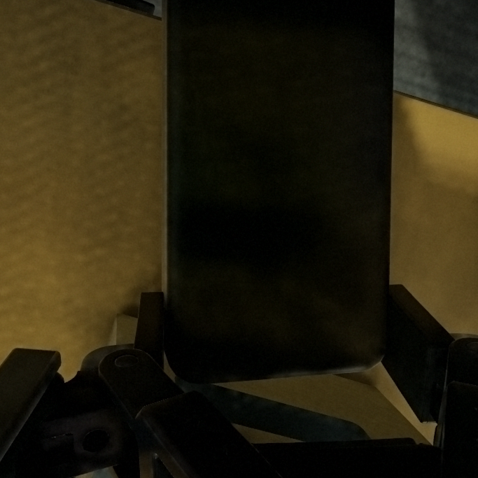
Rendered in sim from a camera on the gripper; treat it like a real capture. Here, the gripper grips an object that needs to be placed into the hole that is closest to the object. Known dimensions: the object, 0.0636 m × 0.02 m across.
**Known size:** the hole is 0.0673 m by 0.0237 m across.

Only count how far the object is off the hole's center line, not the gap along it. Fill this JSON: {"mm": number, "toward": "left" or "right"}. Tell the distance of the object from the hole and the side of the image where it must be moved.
{"mm": 7, "toward": "right"}
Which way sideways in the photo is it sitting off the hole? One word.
left
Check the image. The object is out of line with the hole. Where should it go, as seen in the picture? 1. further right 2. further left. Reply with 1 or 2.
1
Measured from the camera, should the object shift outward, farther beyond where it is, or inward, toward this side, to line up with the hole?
Outward
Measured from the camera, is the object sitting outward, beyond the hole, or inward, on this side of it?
Inward
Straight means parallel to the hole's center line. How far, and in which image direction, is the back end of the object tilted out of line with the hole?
20° to the left
